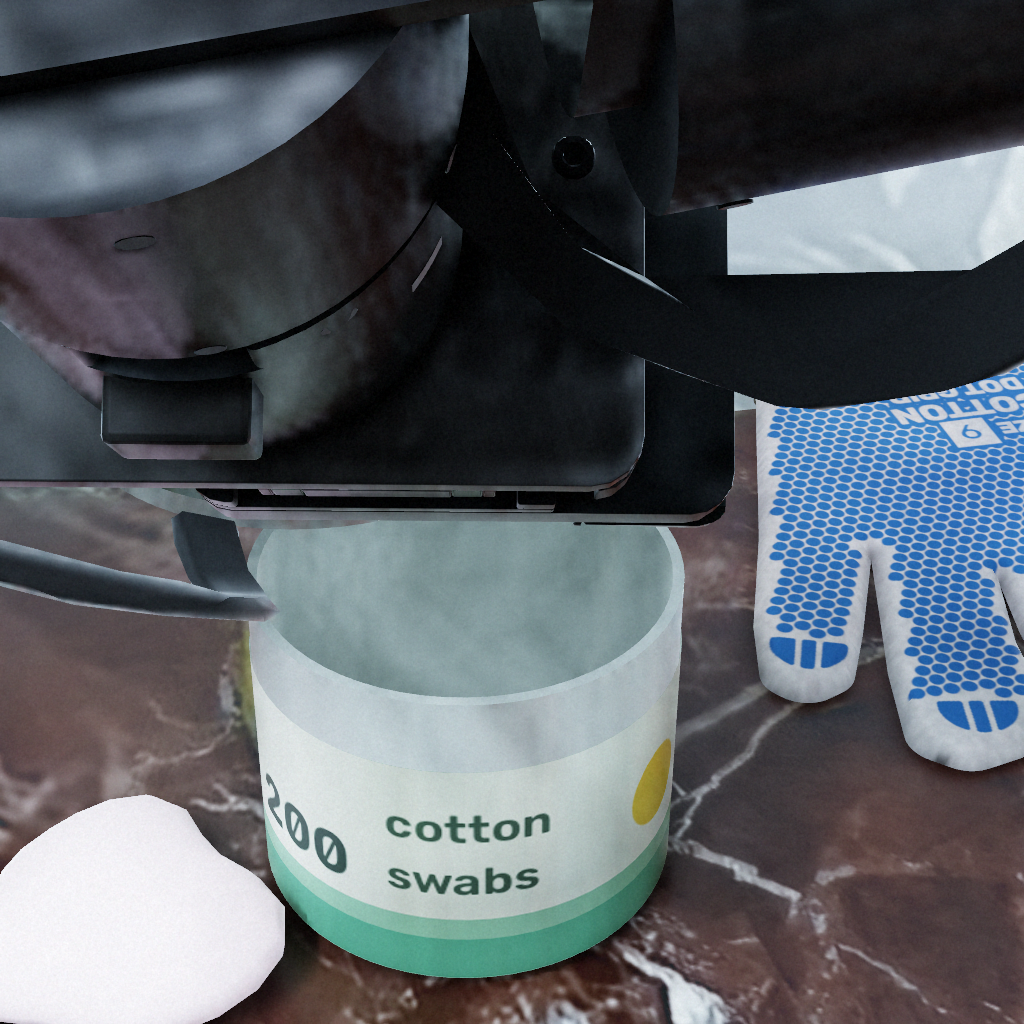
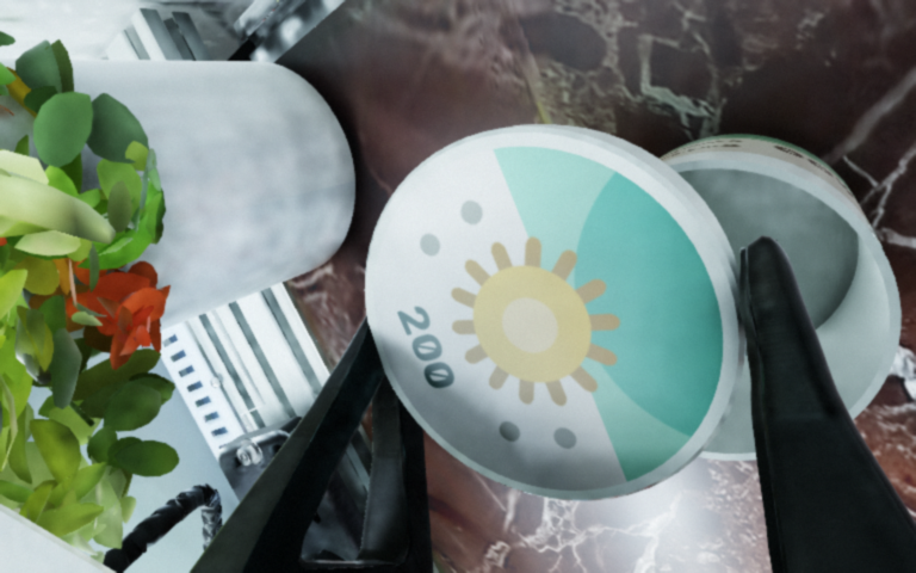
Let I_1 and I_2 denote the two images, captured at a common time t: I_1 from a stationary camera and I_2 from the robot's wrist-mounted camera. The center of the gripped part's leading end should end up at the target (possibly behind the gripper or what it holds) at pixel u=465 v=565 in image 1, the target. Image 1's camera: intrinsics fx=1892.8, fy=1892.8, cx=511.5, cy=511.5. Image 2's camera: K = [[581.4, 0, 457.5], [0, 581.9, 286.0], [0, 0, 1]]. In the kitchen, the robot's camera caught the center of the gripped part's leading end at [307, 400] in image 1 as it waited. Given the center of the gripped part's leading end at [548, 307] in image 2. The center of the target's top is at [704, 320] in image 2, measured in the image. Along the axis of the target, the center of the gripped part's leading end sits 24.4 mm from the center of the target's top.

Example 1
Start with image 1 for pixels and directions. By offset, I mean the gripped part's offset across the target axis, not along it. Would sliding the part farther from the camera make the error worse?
Yes

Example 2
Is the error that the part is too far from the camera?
Yes

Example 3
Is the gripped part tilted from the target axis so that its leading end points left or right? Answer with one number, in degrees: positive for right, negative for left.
-1

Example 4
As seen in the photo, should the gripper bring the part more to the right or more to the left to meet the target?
It should bring it more to the right.
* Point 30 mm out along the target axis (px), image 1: [463, 420]
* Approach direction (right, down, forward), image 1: [0.00, 0.83, 0.55]
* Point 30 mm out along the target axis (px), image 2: [686, 372]
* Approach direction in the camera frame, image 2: [0.47, -0.30, 0.83]
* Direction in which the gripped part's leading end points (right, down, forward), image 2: [0.45, -0.30, 0.84]
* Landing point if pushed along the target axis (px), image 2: [579, 276]
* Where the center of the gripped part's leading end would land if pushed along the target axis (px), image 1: [314, 515]
